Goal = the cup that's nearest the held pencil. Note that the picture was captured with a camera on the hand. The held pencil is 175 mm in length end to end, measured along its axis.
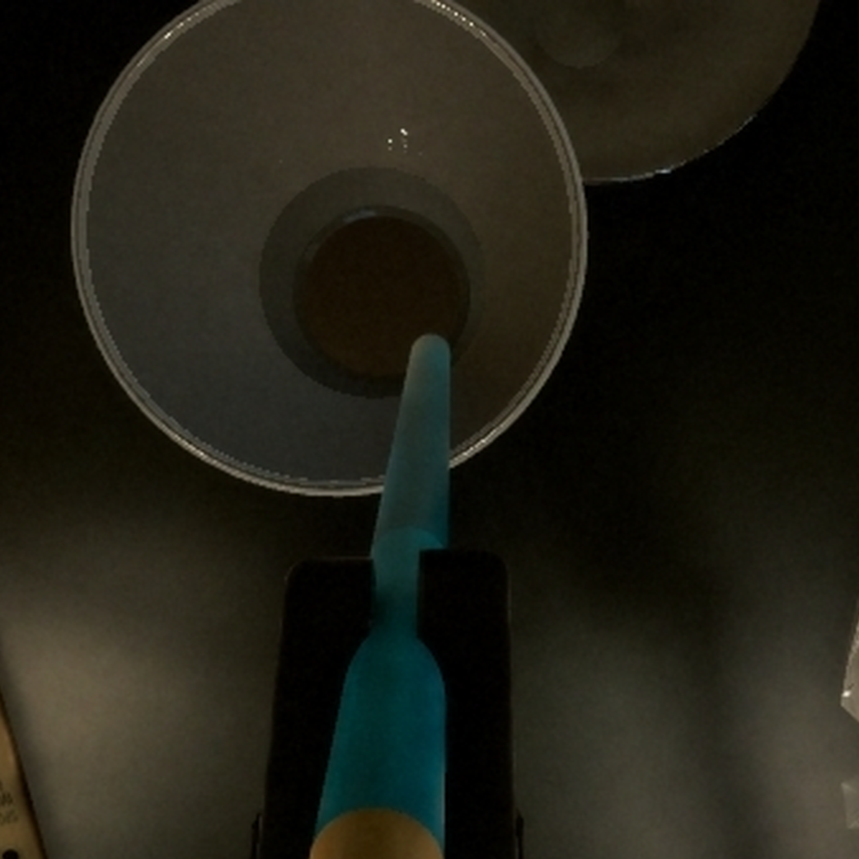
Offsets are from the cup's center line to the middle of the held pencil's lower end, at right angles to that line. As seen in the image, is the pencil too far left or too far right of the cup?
Too far right
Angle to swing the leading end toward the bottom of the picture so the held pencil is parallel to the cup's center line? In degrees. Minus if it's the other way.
10.5
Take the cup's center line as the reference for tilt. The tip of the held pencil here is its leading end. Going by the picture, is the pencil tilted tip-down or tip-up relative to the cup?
tip-up
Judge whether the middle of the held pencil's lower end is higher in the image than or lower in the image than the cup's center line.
lower
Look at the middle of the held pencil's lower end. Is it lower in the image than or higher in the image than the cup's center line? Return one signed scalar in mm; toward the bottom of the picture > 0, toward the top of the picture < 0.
21.3
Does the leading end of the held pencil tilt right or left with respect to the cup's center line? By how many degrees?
right, 0.1°
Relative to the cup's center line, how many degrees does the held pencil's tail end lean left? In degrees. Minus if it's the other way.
0.1
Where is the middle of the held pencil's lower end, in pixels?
(430,352)
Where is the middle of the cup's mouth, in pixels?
(327,239)
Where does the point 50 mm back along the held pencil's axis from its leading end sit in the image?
(424,412)
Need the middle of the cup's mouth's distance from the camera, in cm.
22.2 cm
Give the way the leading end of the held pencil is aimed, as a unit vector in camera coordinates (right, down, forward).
[0.03, -0.30, 0.95]
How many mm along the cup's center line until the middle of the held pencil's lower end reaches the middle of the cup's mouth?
Hard to tell from nearly end-on: about 0 to 22 mm. A side view would help.
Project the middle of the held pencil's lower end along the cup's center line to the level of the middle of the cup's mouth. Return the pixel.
(431,352)
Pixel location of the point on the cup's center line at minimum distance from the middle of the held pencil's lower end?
(324,236)
